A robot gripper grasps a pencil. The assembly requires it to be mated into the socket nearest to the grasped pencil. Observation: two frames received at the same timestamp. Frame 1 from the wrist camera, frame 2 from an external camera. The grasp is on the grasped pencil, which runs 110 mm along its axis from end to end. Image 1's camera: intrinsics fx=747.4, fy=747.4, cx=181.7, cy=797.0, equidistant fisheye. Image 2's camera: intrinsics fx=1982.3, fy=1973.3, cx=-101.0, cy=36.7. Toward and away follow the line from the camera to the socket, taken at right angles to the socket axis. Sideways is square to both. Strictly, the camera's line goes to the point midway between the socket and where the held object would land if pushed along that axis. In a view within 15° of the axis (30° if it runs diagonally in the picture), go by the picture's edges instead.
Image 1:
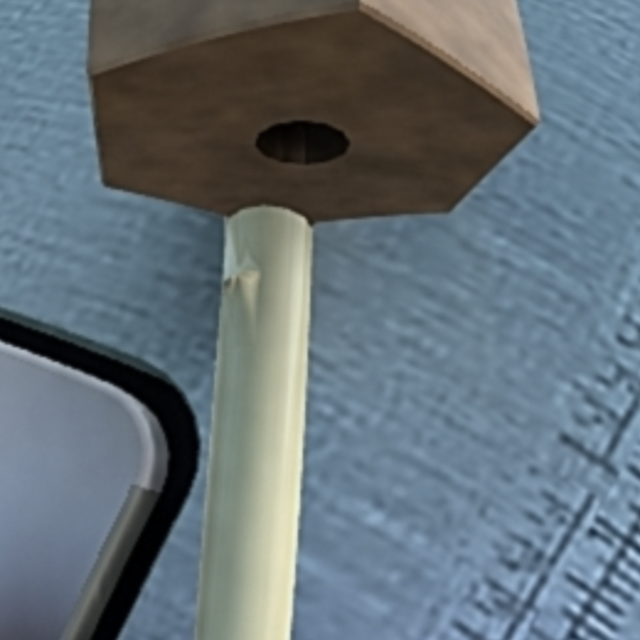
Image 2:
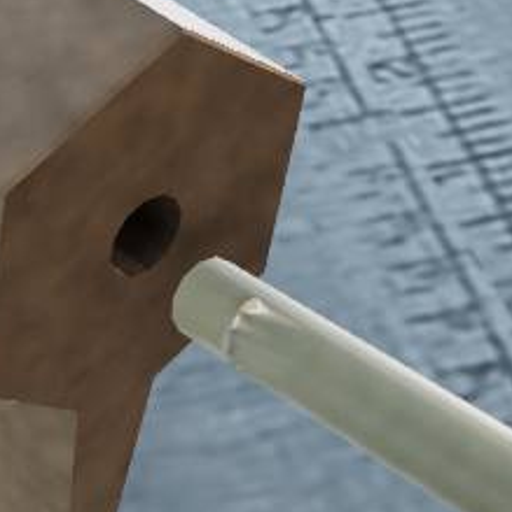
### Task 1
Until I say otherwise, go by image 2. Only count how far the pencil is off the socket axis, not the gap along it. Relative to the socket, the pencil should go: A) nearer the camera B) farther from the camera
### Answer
B
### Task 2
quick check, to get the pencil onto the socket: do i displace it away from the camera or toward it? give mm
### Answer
away from the camera, 3.9 mm
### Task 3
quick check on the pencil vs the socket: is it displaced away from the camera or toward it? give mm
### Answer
toward the camera, 3.9 mm
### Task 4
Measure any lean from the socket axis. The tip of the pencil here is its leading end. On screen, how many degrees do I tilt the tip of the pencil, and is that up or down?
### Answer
3.7°, up
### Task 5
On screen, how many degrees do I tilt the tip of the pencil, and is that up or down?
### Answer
3.7°, up
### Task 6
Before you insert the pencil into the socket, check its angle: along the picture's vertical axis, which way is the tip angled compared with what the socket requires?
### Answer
Down
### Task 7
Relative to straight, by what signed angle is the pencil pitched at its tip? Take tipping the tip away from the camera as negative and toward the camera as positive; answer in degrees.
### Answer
-10.2°
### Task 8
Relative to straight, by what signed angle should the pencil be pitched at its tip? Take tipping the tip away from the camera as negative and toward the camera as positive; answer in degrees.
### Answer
+10.2°
